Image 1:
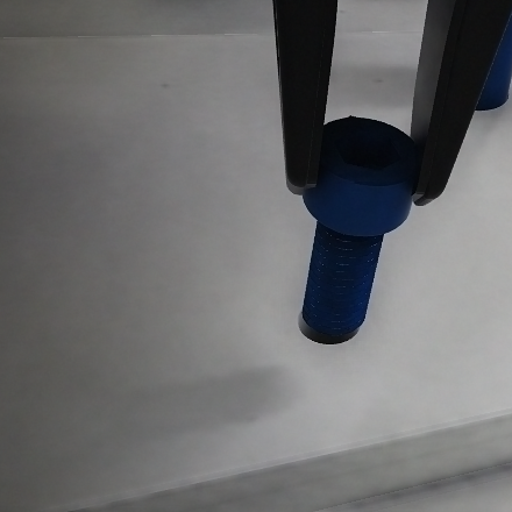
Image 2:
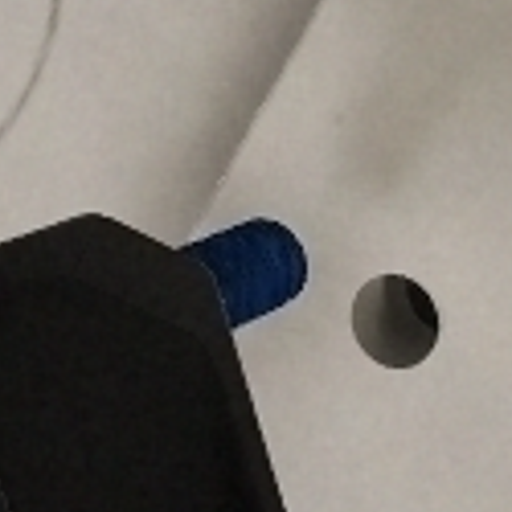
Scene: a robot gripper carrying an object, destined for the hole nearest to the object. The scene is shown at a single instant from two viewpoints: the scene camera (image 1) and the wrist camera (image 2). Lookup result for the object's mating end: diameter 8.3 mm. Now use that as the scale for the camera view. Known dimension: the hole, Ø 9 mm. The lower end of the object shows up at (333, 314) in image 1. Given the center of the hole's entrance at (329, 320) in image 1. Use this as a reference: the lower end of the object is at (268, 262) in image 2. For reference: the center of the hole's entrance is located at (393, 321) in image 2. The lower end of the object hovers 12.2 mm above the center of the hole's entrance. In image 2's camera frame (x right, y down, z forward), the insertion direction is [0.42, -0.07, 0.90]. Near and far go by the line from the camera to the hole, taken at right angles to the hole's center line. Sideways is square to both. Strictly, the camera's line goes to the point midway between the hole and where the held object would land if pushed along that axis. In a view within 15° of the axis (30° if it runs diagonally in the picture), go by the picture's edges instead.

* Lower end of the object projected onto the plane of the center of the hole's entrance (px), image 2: (326, 236)
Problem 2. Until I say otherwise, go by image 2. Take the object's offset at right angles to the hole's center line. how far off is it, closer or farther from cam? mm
farther, 2.4 mm
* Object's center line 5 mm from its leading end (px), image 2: (239, 274)
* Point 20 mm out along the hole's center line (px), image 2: (301, 376)
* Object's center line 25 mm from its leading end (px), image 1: (365, 169)
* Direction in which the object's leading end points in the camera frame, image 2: [0.48, -0.10, 0.87]
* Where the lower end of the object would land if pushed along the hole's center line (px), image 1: (326, 375)
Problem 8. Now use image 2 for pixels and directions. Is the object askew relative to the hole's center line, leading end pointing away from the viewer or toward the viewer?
Toward
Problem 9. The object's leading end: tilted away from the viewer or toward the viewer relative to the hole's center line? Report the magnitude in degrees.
Toward, 4 degrees
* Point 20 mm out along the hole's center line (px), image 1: (340, 218)
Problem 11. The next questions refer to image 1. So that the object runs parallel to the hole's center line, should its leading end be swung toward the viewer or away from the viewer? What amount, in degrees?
Toward, 1 degree
